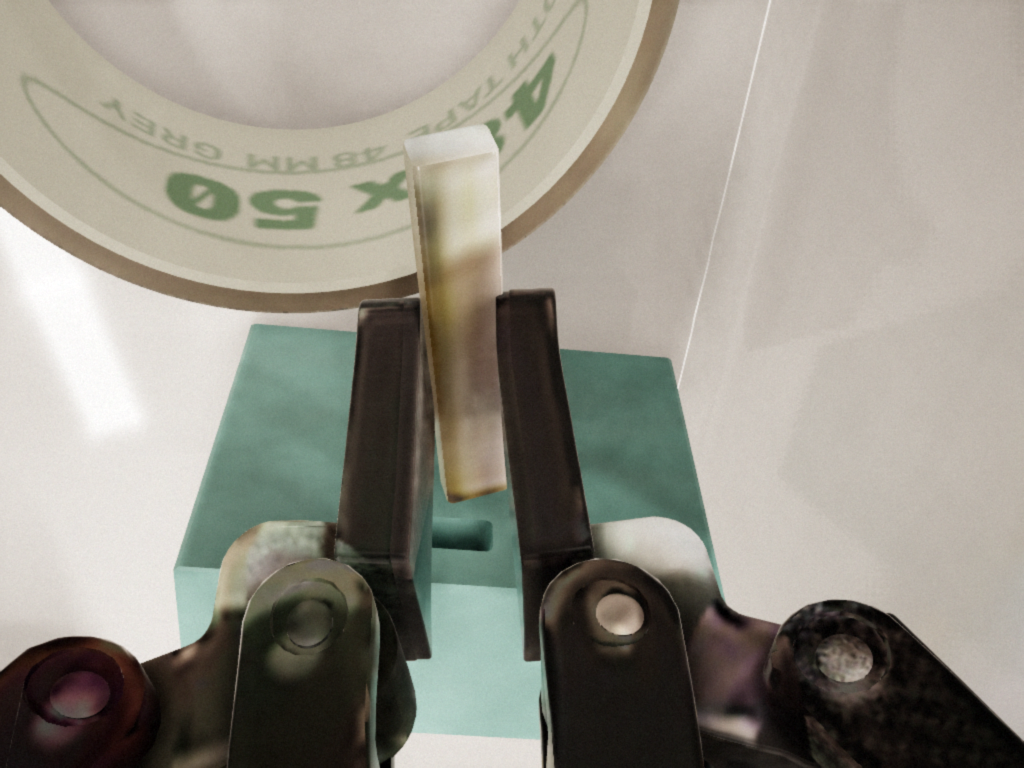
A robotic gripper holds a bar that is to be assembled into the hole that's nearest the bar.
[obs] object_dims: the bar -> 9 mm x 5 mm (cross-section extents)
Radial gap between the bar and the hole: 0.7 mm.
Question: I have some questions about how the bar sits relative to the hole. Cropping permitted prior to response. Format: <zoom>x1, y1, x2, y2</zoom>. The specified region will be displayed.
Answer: <zoom>310, 230, 660, 580</zoom>
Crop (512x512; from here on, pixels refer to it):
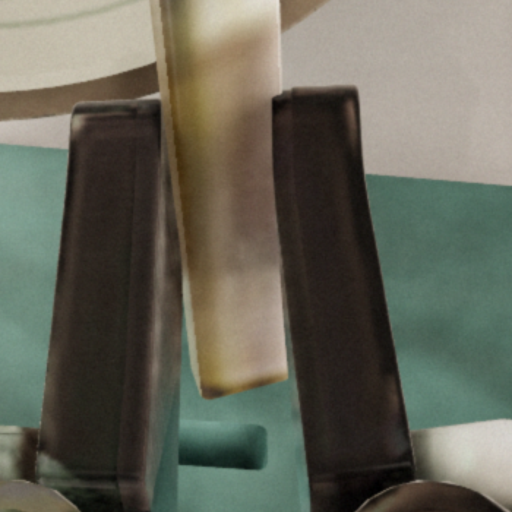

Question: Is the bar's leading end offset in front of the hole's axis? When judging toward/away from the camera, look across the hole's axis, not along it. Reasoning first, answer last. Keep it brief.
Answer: Leading end at (241, 372), hole at (213, 444)
Gap along the axis ≈ 6.7 mm
Pushed straight in, it lands at (235, 423)
Its miss has a component of 23.2 px away from the viewer
Scale that way ≈ 7.13 px/mm
Offset = 23.2 / 7.13 = 3.3 mm
Answer: No

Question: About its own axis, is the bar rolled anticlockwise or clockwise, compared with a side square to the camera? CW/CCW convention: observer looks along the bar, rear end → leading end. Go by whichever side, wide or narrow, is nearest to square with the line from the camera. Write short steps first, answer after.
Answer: Across its leading end, its midline runs from (195, 383) to (286, 360)
Square to the camera, that would run from (194, 375) to (288, 368)
So it's rolled about 12° anticlockwise
Answer: Anticlockwise

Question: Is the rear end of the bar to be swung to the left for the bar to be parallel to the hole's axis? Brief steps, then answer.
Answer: Leading end at (241, 372)
30 mm back along its center line: (225, 161)
If it were straight, that would be at (272, 107)
The difference has a component of 39.9 px to the left
At about 12.03 px/mm, that's 39.9 / 12.03 = 3.3 mm
Its rear end leans asin(3.3 / 30) = 6° that way, so its leading end points to the right
Answer: No

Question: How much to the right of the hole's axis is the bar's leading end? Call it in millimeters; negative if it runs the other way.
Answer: 1.8

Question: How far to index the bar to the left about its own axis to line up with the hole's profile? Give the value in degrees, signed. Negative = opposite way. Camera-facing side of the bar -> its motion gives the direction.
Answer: 17

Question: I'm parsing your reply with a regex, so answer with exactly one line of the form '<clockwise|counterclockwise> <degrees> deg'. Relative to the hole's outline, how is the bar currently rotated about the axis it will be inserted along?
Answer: counterclockwise 17 deg

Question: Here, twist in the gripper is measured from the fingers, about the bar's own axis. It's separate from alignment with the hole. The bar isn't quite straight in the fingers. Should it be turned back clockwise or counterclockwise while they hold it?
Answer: It should be turned back clockwise, 15 degrees.

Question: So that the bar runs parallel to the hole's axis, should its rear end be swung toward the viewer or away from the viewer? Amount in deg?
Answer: Away, 14°

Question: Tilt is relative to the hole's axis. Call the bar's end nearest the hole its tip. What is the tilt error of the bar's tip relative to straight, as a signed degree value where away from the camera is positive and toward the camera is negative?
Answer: +14°
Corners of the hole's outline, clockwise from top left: (162, 418), (267, 425), (267, 470), (158, 463)
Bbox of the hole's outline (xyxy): [158, 418, 267, 470]
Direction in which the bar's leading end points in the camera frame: [0.02, 0.64, 0.77]
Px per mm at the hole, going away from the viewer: 7.3
